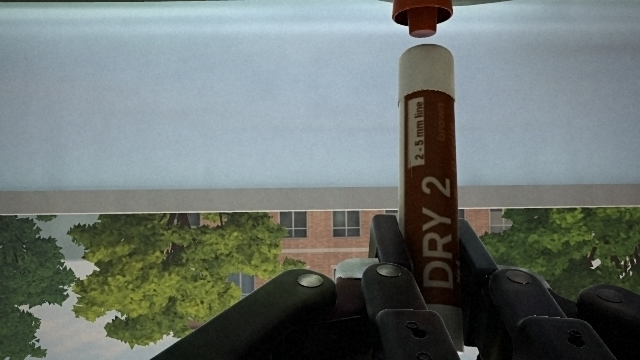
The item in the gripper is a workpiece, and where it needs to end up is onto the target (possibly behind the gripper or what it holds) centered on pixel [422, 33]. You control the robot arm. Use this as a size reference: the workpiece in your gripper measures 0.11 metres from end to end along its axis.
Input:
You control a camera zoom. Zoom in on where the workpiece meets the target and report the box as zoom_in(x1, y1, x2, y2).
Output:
zoom_in(350, 20, 500, 170)
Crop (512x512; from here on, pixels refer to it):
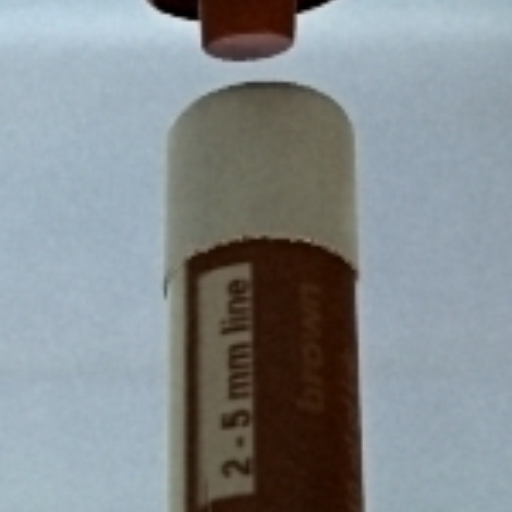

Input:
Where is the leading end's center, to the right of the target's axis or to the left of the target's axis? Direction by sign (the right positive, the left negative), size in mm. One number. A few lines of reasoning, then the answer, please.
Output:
Leading end at (258, 133), target at (248, 47)
Gap along the axis ≈ 6.2 mm
Pushed straight on, it lands at (256, 69)
Its miss has a component of 7.3 px to the right
Scale that way ≈ 10.95 px/mm
Offset = 7.3 / 10.95 = 0.7 mm
So: 0.7

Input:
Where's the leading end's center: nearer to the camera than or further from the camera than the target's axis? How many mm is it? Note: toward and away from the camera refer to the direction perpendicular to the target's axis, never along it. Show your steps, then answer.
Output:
Leading end at (258, 133), target at (248, 47)
Gap along the axis ≈ 6.2 mm
Pushed straight on, it lands at (256, 69)
Its miss has a component of 22.7 px further from the camera
Scale that way ≈ 3.32 px/mm
Offset = 22.7 / 3.32 = 6.8 mm
So: 6.8 mm further

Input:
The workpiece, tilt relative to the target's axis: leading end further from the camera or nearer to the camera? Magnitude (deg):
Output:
19° further

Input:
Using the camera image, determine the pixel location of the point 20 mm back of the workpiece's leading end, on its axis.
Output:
(262, 319)

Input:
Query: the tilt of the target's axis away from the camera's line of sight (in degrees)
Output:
72

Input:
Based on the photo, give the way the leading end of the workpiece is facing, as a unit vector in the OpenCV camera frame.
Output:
[0.05, -0.92, 0.38]

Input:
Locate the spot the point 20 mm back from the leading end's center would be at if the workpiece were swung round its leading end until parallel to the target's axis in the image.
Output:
(263, 342)
